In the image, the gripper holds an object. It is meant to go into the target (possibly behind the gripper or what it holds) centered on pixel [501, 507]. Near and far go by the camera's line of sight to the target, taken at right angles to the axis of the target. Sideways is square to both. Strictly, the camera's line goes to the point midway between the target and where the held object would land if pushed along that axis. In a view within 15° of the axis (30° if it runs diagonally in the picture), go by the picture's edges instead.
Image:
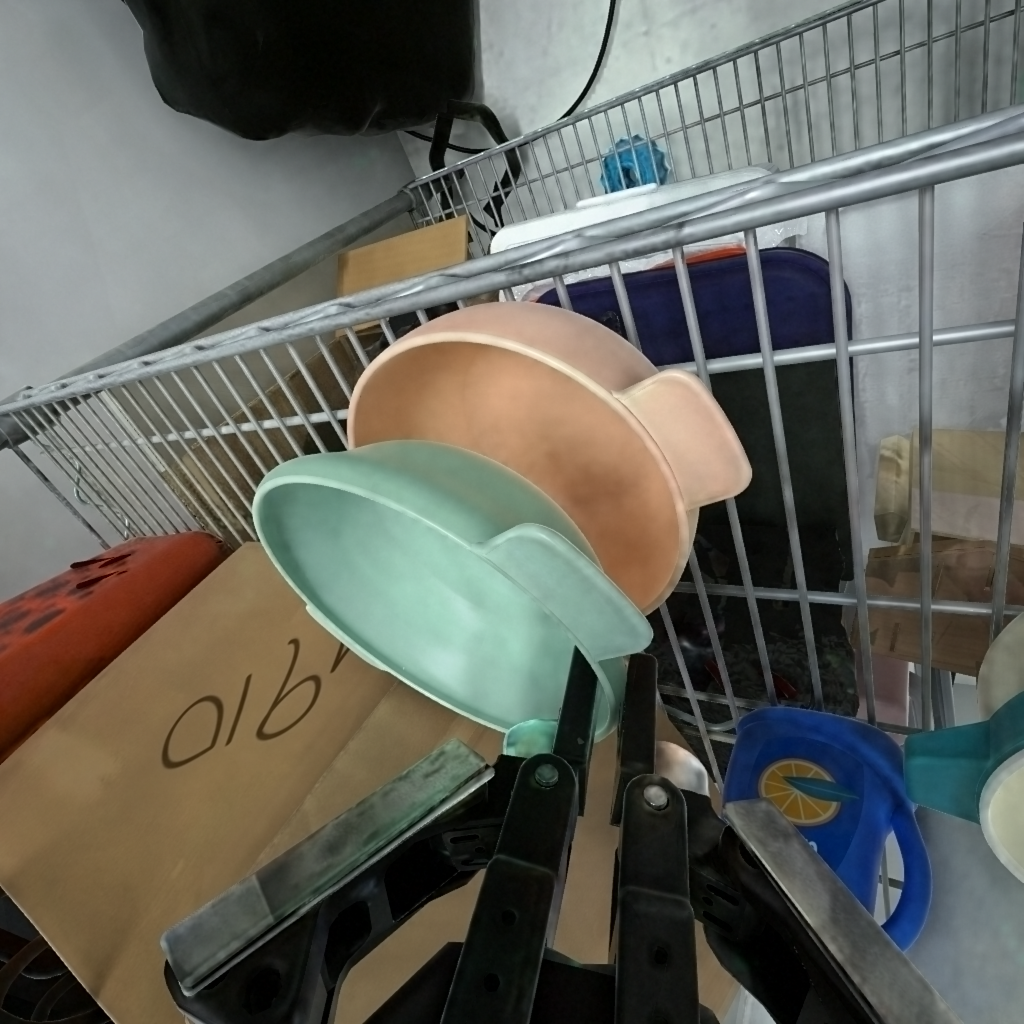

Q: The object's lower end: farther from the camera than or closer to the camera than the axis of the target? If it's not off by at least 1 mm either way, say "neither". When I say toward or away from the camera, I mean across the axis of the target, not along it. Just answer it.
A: Farther
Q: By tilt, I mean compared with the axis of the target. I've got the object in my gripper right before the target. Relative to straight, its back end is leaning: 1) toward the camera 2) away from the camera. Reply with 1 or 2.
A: 2
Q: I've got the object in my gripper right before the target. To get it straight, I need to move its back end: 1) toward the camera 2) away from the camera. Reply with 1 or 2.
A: 1
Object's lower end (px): [487, 535]
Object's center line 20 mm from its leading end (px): [454, 582]
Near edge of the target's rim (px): [586, 388]
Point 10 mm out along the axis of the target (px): [487, 527]
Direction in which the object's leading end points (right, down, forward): [0.47, -0.70, 0.53]
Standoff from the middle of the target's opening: 0.82 cm
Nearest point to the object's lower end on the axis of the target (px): [489, 524]
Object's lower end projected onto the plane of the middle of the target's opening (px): [498, 518]
